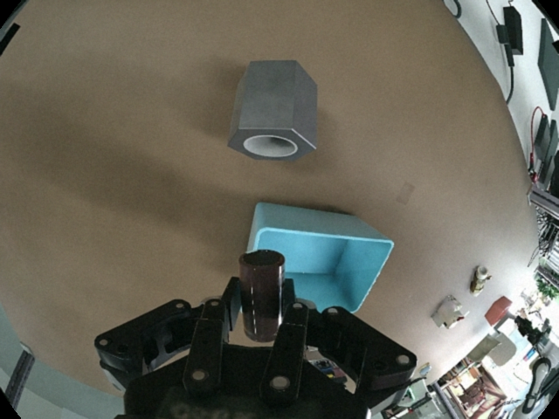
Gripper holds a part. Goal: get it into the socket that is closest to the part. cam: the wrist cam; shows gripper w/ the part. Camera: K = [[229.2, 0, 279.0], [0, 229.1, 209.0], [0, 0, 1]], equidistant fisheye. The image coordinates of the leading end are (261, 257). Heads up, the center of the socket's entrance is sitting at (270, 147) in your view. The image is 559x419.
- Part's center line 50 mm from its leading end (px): (263, 319)
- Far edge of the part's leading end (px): (261, 248)
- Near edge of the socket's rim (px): (271, 136)
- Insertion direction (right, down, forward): [0.07, -0.99, 0.13]
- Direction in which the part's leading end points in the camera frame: [0.01, -0.98, -0.22]
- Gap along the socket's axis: 7.00 cm
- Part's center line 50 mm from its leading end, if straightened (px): (256, 332)
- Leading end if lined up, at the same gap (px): (261, 258)

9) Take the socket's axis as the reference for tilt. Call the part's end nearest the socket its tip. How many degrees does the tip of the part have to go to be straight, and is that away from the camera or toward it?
20°, away from the camera

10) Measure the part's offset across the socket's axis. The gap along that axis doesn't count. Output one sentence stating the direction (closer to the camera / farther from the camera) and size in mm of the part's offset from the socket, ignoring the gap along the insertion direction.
The part is 4.8 mm farther from the camera.

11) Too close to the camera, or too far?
Too far.

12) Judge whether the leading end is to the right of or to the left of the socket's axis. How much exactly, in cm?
Right, 0.03 cm
